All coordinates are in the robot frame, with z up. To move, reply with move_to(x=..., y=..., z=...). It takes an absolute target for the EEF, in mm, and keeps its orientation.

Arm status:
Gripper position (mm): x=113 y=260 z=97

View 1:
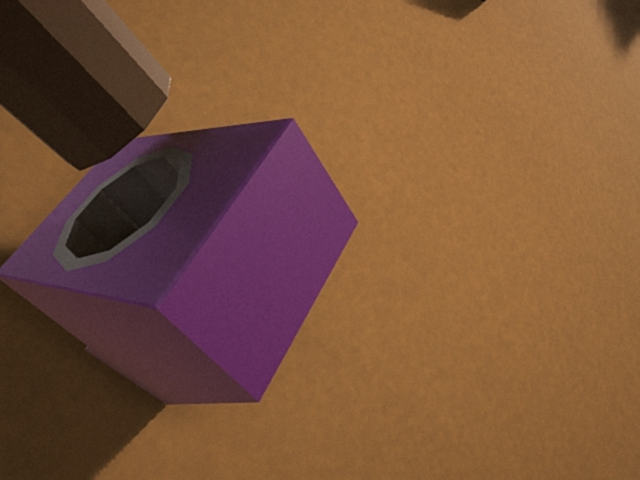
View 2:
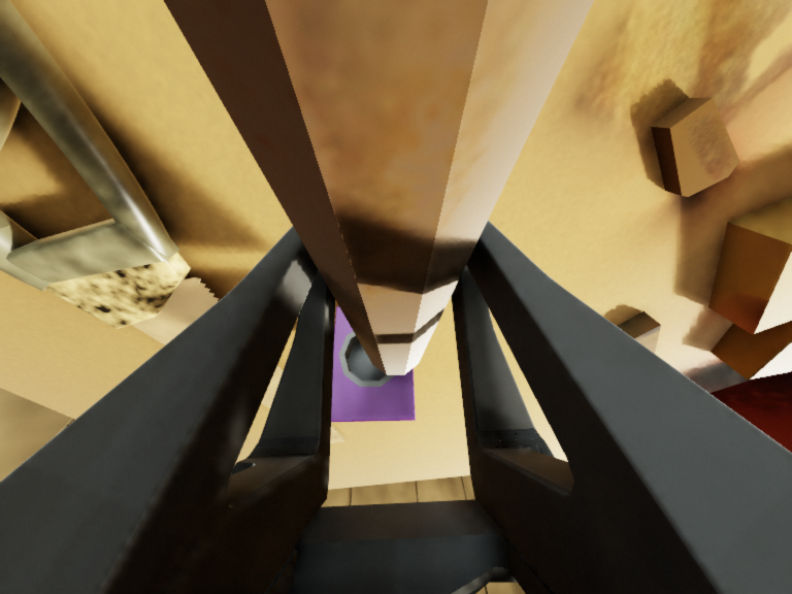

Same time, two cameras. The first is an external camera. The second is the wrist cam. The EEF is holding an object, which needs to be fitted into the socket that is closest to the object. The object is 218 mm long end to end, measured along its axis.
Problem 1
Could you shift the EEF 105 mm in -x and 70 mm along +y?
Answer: move_to(x=8, y=330, z=97)
